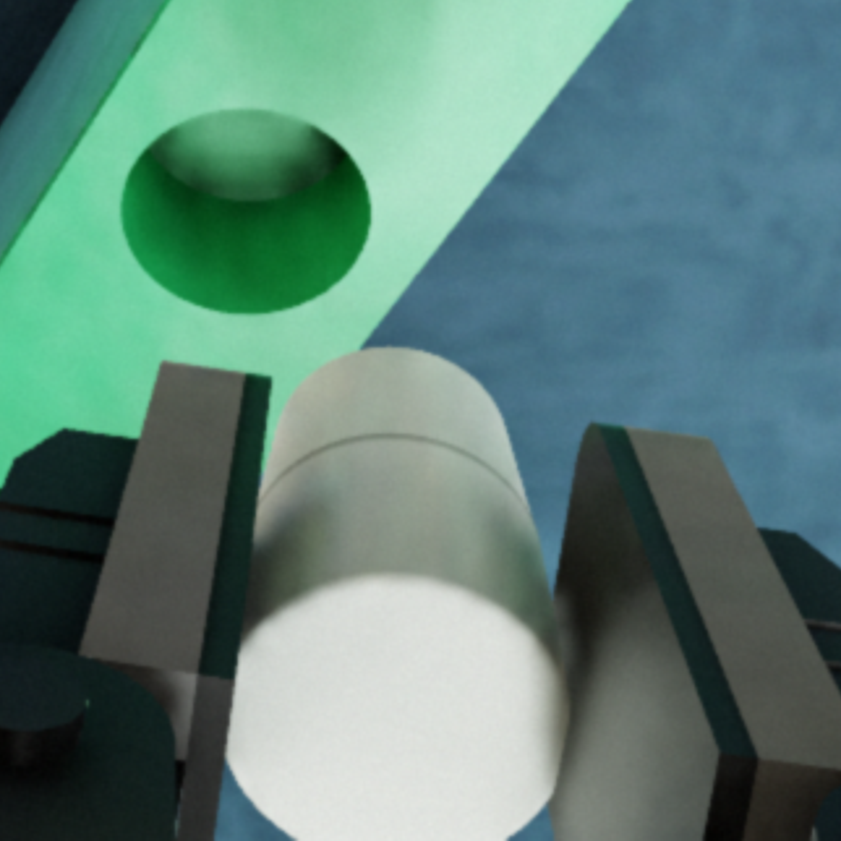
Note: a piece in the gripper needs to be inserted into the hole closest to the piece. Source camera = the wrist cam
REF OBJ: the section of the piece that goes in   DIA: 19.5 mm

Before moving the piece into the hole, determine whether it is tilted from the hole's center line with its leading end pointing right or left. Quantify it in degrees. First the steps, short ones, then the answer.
Leading end at [390, 447]
30 mm back along its center line: [394, 729]
If it were straight, that would be at [416, 800]
The difference has a component of 22.5 px left
At about 17.43 px/mm, that's 22.5 / 17.43 = 1.3 mm
Its rear end leans asin(1.3 / 30) = 2° that way, so its leading end points right
=> Right, 2 degrees
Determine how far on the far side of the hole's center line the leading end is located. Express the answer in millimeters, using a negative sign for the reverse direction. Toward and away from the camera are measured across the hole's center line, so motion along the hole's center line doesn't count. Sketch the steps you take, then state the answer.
Leading end at [390, 447], hole at [245, 214]
Gap along the axis ≈ 32.4 mm
Pushed straight in, it lands at [372, 191]
Its miss has a component of 21.3 px towards the camera
Scale that way ≈ 9.47 px/mm
Offset = 21.3 / 9.47 = 2.2 mm
=> -2.2
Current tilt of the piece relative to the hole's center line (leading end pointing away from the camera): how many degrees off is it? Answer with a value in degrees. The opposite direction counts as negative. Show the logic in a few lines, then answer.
If it were straight, the piece would be seen about 42° from end-on
It's seen about 32° from end-on
Its rear end leans 42 - 32 = 10° towards the camera, so its leading end points away from the camera
=> +10
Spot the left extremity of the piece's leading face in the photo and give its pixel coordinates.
[273, 445]
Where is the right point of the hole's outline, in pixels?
[371, 212]
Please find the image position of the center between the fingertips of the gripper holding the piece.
[410, 601]
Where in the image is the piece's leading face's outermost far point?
[390, 547]
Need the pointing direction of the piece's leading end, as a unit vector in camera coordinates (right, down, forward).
[0.09, -0.32, 0.94]
